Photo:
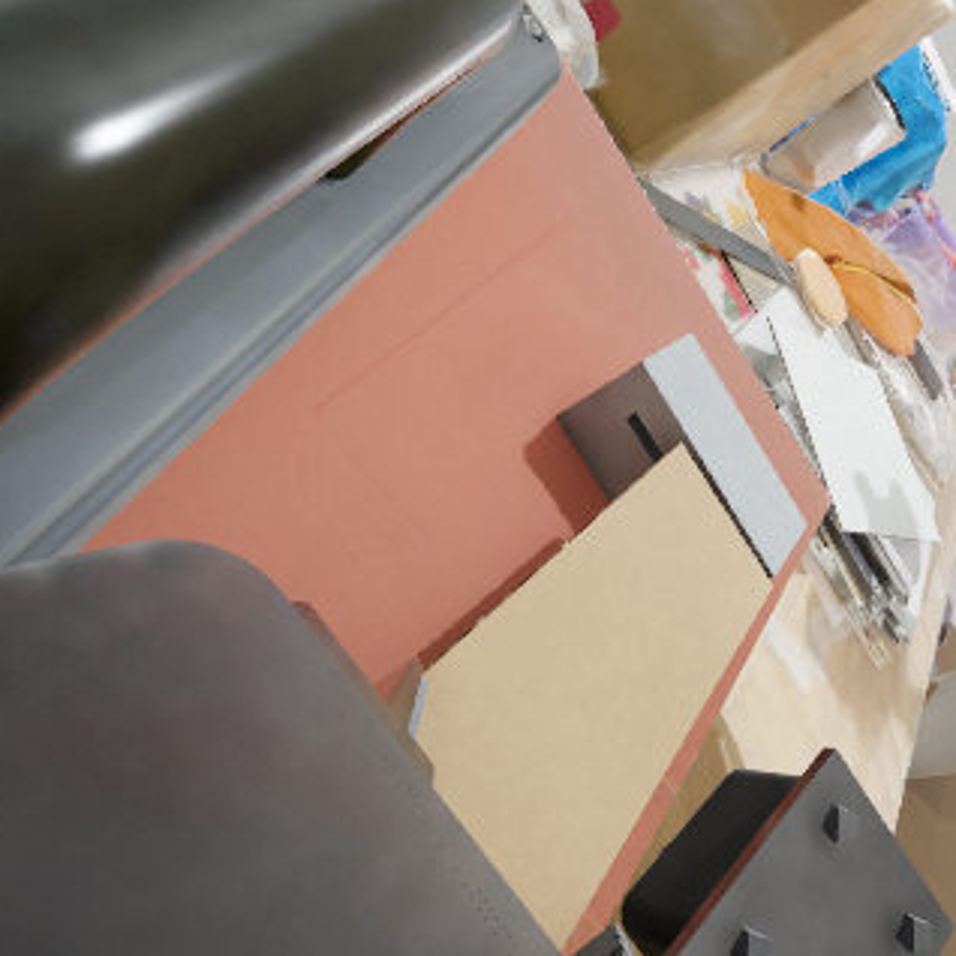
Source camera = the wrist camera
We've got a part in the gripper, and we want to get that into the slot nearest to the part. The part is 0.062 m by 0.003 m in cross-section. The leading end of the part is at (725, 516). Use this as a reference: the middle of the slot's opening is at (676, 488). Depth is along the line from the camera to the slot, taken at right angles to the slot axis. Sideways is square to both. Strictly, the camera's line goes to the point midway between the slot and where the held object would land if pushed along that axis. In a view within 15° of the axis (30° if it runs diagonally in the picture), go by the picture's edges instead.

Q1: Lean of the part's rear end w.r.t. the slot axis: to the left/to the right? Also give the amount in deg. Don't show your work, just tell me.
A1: 1° right
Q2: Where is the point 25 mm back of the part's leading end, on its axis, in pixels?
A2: (700, 548)
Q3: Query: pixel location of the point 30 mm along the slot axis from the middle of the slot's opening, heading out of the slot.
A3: (642, 521)
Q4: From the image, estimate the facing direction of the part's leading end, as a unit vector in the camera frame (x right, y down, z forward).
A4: [0.36, -0.37, 0.86]
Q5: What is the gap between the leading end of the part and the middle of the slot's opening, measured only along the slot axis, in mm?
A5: 7.3
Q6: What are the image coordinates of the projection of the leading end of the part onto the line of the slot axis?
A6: (669, 496)
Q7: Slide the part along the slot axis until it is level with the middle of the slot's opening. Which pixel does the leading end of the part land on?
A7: (731, 508)
